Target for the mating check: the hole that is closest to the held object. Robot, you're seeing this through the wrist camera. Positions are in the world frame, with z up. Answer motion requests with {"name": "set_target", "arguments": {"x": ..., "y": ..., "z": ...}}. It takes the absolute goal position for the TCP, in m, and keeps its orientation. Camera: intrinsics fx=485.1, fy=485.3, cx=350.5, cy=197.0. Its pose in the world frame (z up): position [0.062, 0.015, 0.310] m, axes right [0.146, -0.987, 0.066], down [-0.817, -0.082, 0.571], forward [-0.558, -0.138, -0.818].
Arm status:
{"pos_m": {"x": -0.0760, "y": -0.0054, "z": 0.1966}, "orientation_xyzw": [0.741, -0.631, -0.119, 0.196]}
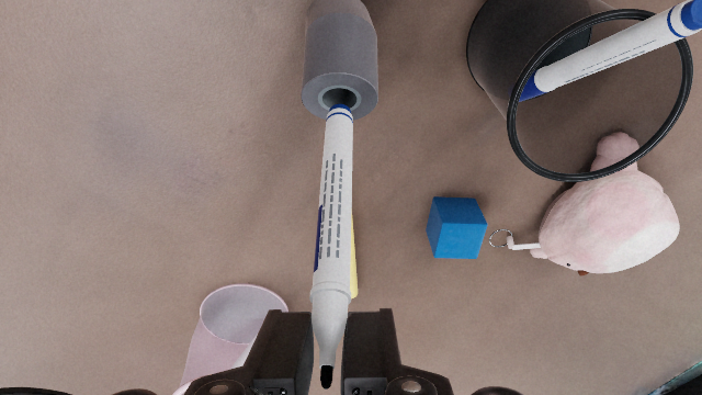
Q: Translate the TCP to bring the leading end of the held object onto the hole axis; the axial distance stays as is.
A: {"name": "set_target", "arguments": {"x": -0.0759, "y": -0.0050, "z": 0.1967}}
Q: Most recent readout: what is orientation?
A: [0.741, -0.631, -0.119, 0.196]
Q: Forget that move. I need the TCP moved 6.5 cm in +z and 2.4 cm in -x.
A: {"name": "set_target", "arguments": {"x": -0.1000, "y": -0.0054, "z": 0.2616}}
